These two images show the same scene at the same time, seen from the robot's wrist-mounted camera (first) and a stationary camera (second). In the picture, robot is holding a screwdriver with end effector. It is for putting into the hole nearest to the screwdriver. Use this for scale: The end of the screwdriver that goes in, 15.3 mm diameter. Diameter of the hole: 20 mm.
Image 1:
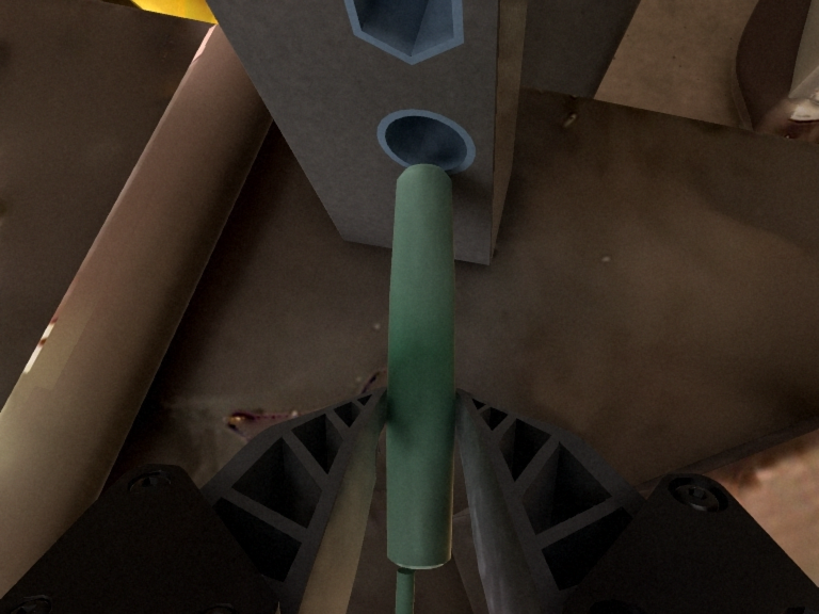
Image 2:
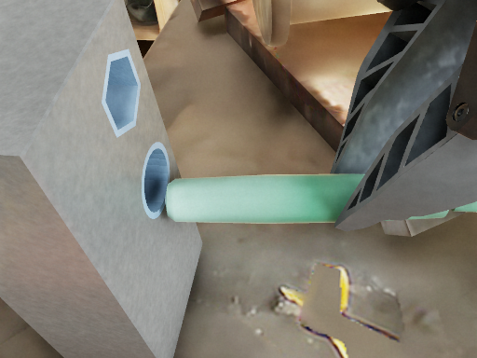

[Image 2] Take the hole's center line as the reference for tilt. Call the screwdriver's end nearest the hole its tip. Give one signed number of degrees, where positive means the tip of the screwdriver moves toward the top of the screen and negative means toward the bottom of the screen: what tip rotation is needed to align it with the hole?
4
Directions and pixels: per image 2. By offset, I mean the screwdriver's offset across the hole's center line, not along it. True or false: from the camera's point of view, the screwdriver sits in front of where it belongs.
False
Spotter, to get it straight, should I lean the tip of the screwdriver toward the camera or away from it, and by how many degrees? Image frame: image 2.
Away from the camera, 14°
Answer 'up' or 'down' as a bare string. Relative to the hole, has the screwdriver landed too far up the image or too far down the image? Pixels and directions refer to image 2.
down
